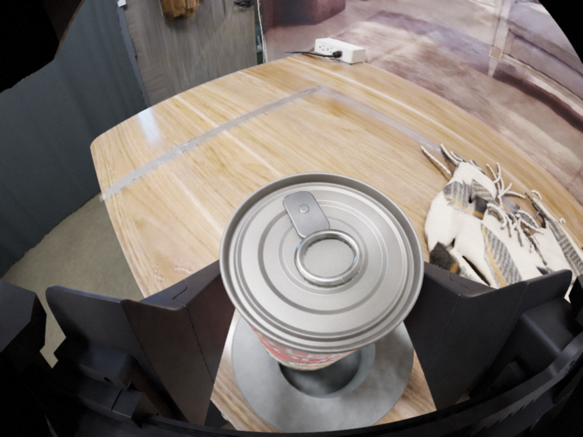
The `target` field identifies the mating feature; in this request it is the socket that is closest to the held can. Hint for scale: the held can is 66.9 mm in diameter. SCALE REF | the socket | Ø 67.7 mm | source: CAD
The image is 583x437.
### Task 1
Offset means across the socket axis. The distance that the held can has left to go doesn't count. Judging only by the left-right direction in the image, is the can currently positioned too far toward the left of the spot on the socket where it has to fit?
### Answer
Yes
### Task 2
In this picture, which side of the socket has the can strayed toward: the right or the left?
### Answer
It has strayed toward the left.
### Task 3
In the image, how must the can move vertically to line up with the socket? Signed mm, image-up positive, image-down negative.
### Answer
-19.4 mm
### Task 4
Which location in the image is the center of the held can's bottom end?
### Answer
(306, 321)
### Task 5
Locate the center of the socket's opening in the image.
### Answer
(326, 349)
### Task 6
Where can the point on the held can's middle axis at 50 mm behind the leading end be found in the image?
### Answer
(312, 298)
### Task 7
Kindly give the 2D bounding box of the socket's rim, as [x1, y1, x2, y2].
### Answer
[276, 303, 375, 398]
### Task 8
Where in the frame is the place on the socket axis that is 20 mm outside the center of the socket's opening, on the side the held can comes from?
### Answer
(331, 346)
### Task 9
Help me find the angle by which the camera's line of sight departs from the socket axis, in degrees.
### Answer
10°
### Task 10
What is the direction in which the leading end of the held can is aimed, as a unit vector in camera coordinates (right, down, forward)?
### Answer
[0.00, 0.61, 0.80]
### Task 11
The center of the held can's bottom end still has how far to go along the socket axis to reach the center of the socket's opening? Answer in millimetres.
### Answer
Unclear when looking along the axis: probably 0 to 12 mm. A side view would help.
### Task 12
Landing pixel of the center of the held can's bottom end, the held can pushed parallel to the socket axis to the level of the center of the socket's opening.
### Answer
(306, 323)
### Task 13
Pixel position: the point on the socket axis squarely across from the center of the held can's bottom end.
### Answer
(327, 349)
